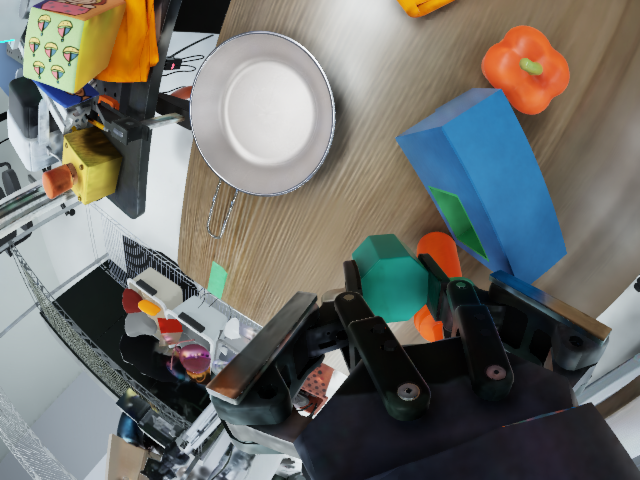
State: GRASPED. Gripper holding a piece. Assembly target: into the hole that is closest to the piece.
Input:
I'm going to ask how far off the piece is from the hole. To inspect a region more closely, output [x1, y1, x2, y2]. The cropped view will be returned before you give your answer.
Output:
[310, 110, 570, 370]
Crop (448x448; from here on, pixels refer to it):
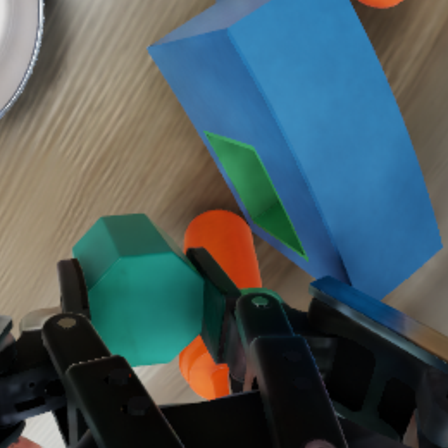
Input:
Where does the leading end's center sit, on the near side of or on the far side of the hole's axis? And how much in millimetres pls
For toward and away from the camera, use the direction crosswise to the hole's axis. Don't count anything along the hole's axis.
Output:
Unclear from this view: probably between 11 mm to the near side and 0 mm. I'd look again from closer, or from another side.
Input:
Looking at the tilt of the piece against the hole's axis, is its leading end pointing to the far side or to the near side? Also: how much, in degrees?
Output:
near side, 7°
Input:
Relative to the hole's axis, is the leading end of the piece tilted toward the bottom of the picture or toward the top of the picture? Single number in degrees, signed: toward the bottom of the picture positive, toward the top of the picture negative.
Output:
-13
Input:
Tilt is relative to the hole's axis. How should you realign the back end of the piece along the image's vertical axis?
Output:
Tilt it up
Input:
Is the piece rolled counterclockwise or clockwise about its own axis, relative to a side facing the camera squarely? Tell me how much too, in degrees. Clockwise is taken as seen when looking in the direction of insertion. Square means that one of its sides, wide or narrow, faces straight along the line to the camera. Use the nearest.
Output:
clockwise, 25°
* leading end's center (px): (173, 244)
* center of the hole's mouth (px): (254, 190)
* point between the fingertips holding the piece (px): (133, 277)
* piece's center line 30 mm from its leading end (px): (110, 309)
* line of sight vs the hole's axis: 76°
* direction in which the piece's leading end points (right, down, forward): [0.64, -0.73, -0.24]
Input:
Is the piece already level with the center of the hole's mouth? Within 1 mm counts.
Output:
no
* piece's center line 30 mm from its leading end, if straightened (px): (95, 294)
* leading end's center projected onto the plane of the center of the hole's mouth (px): (255, 188)
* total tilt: 15°
